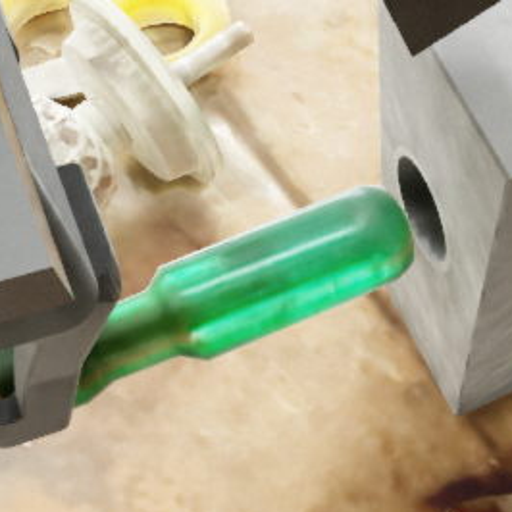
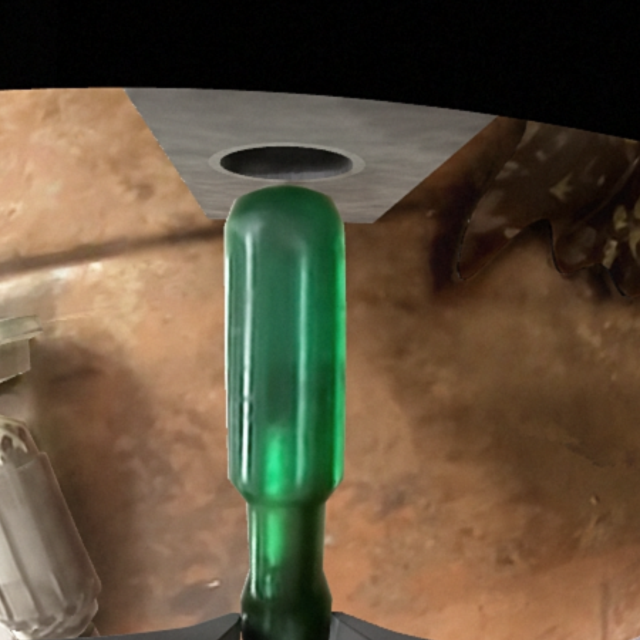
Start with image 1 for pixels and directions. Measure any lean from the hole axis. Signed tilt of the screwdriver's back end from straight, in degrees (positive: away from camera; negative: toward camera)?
-2.1°
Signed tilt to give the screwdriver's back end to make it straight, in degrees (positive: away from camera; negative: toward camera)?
+2.1°
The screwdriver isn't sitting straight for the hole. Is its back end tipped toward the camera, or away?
Toward
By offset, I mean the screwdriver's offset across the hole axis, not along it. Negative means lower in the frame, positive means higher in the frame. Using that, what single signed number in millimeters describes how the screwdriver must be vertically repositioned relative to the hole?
+1.0 mm
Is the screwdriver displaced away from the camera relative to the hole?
Yes
